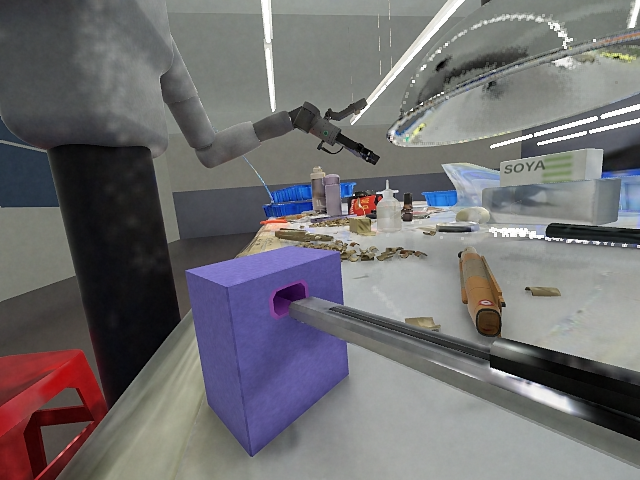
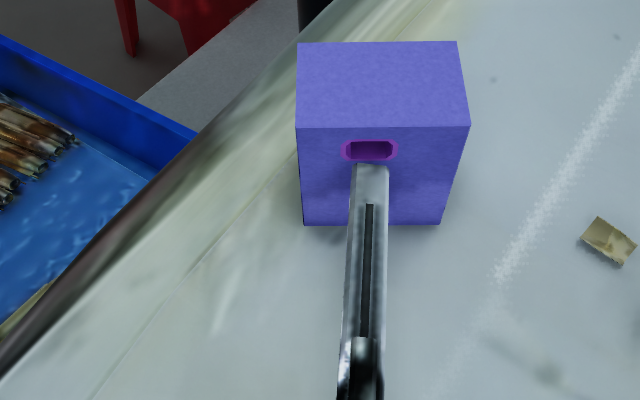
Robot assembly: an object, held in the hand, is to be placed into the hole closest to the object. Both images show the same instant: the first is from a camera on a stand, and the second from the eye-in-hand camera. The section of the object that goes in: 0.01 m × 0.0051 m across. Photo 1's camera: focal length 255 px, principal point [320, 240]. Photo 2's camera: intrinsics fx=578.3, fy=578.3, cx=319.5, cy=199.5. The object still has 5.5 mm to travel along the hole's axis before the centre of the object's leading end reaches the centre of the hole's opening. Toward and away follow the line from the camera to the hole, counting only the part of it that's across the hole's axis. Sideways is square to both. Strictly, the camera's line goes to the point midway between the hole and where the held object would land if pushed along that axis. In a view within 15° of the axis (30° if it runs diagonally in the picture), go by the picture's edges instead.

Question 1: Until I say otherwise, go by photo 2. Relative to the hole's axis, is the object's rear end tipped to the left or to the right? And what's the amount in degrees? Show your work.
Leading end at [370, 169]
50 mm back along its center line: [362, 345]
If it were straight, that would be at [380, 350]
The difference has a component of 17.8 px to the left
At about 4.48 px/mm, that's 17.8 / 4.48 = 4.0 mm
Its rear end leans asin(4.0 / 50) = 5° that way, so its leading end points to the right
Final answer: 5 degrees left

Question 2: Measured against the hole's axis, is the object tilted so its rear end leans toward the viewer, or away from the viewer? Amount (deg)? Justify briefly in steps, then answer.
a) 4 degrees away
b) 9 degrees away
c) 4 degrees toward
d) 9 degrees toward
If it were straight, the object would be seen about 55° from end-on
It's seen about 51° from end-on
Its rear end leans 55 - 51 = 4° toward the viewer, so its leading end points away from the viewer
Final answer: c

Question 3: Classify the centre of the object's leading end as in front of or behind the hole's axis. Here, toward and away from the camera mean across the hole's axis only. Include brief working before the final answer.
Photo 2: leading end at [370, 169], hole at [369, 150]
Photo 1: leading end at [302, 307], hole at [290, 298]
Let g be the gap along the axis, d the offset away from photo 2's camera, and s the offset to the right in photo 2
s ≈ 0.0 mm
In photo 2 it looks 5.4 mm out along the axis: 0.8 g + 0.6 d = 5.4
In photo 1 it looks 1.3 mm across the axis (down is positive): 0.79 d - 0.61 s = 1.3
Solving: g = 5.5 mm, d = 1.6 mm
Final answer: behind

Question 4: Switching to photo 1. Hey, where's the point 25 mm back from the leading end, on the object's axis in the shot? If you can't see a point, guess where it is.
[366, 329]

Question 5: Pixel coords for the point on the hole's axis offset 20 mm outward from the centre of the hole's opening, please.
[338, 314]

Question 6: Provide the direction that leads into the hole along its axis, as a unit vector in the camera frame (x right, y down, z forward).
[-0.71, -0.05, 0.70]

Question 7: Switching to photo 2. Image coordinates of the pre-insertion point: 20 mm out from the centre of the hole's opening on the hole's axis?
[372, 212]

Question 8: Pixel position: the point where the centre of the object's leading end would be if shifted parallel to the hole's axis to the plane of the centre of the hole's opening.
[369, 153]

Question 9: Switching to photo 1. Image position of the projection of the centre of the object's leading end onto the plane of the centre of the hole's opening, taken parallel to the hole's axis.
[291, 303]

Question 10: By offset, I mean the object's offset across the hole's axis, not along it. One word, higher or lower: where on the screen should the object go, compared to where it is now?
higher
